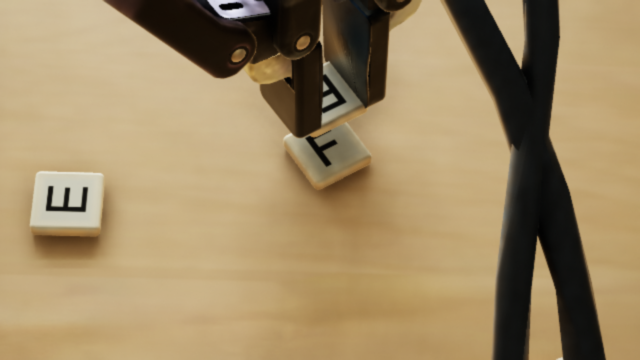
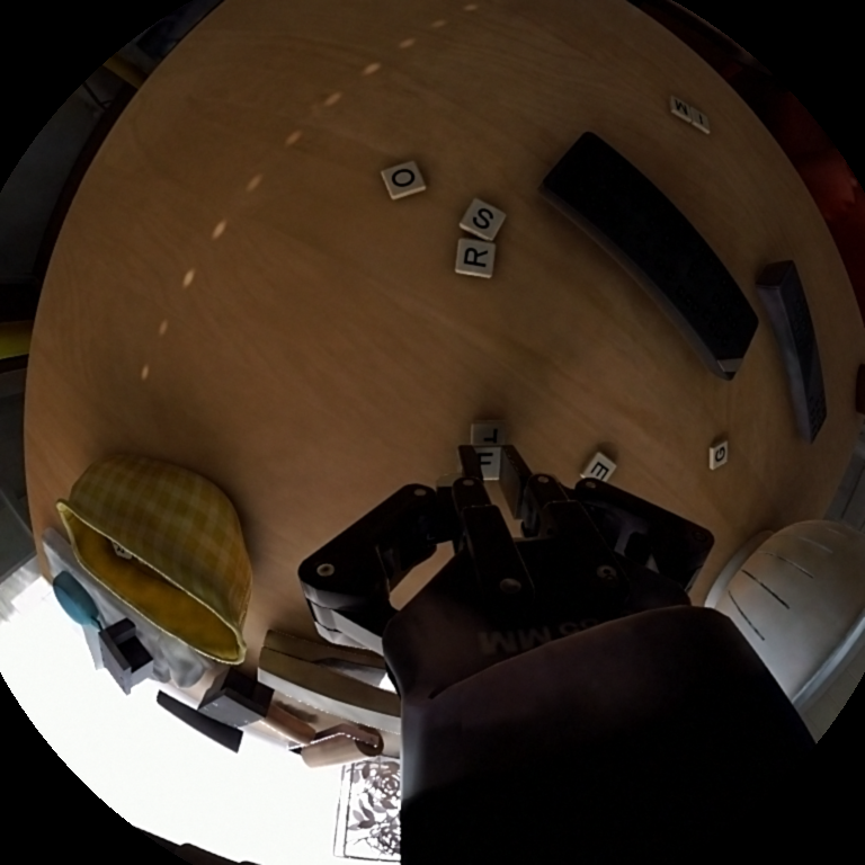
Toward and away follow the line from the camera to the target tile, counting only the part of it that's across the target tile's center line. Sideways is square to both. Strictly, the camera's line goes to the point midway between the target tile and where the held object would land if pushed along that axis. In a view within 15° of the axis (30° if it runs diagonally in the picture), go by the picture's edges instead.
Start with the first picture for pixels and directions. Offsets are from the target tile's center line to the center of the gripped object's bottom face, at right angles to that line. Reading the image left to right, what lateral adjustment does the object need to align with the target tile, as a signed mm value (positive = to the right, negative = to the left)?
+2.3 mm
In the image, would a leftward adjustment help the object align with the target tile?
No
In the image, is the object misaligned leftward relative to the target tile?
Yes
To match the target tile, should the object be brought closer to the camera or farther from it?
Closer
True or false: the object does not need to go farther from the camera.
True
